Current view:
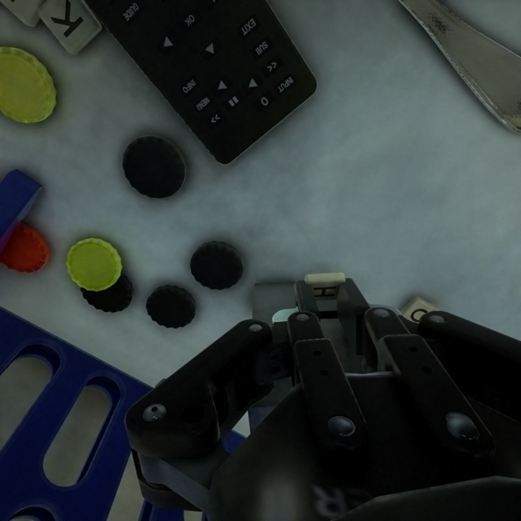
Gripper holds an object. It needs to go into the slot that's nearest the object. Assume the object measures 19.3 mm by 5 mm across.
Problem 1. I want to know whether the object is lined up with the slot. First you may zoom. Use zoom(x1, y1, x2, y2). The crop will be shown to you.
zoom(260, 230, 360, 330)
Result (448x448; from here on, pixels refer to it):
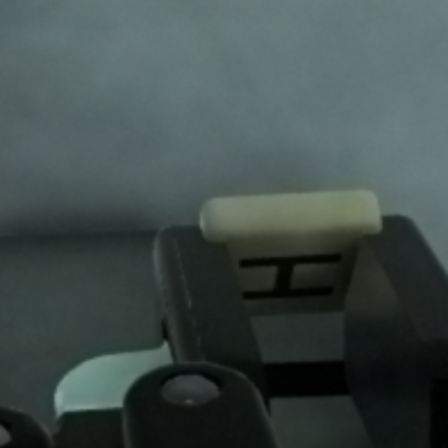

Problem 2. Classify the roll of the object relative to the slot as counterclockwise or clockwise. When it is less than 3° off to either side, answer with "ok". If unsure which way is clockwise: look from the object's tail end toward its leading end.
ok

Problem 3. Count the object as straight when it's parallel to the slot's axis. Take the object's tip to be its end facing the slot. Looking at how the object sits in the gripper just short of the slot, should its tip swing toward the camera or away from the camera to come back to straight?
Its tip should swing 23.6° toward the camera.

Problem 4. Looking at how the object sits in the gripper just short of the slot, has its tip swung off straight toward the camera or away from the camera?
Its tip has swung 23.6° away from the camera.

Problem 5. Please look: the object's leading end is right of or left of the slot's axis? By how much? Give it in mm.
Left, 0.3 mm

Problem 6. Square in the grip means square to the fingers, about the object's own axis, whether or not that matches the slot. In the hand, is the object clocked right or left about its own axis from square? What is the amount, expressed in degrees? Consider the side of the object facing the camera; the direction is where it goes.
Right, 0.8°
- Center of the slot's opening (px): (275, 380)
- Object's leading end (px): (275, 301)
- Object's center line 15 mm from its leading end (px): (289, 232)
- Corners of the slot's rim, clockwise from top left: (187, 367), (355, 360), (365, 393), (193, 400)
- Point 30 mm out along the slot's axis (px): (282, 170)
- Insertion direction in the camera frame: [0.06, 0.87, 0.49]
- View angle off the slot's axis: 51.7°
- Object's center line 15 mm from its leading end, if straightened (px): (279, 193)
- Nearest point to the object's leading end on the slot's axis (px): (277, 300)
